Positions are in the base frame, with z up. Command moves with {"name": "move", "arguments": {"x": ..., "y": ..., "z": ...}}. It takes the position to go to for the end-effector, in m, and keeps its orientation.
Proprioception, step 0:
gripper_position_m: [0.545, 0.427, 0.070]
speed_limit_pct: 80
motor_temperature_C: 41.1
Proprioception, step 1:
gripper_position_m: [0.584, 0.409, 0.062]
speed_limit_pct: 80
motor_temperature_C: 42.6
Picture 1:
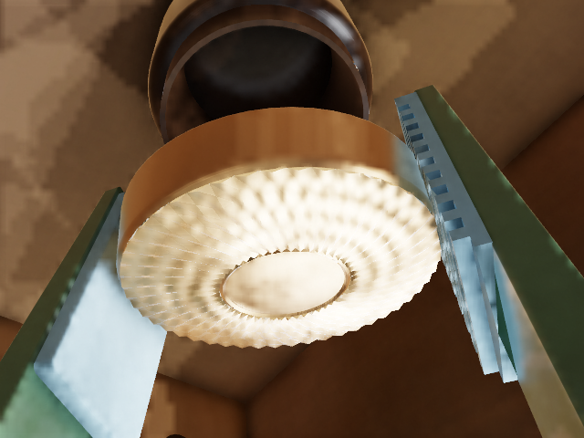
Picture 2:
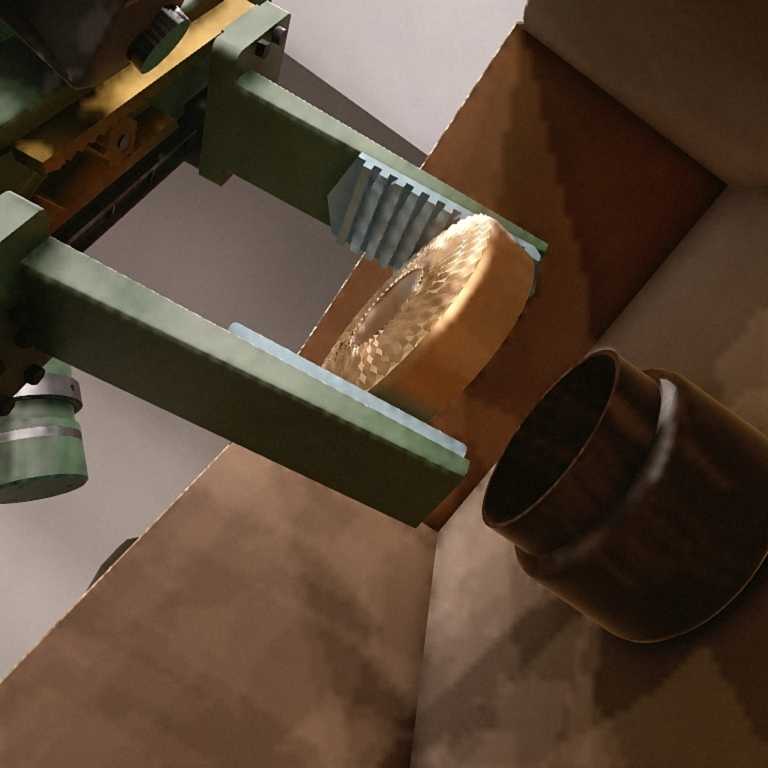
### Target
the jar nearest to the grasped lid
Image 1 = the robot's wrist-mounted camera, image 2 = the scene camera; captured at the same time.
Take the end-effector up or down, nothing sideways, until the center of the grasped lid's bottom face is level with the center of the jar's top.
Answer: {"name": "move", "arguments": {"x": 0.584, "y": 0.409, "z": 0.031}}
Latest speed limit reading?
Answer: 80%
